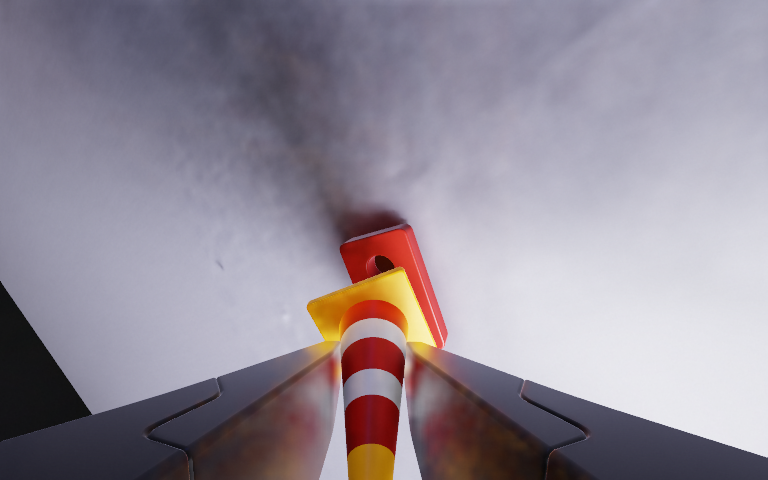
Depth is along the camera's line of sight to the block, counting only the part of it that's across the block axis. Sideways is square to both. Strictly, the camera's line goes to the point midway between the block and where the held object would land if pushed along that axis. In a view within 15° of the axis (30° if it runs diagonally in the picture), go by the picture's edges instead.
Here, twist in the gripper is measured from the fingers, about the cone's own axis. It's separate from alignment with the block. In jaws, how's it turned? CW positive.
-24°
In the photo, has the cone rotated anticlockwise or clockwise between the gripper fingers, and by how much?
It has rotated 24° anticlockwise between the fingers.
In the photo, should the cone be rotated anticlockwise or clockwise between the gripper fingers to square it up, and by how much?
It should be rotated 24° clockwise between the fingers.
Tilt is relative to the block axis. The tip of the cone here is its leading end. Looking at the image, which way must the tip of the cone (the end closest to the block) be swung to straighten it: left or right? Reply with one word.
right
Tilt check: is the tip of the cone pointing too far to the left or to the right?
left
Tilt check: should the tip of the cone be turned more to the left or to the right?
right
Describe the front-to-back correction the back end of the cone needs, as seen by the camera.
Leaning away from the camera
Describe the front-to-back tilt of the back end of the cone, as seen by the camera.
Leaning toward the camera
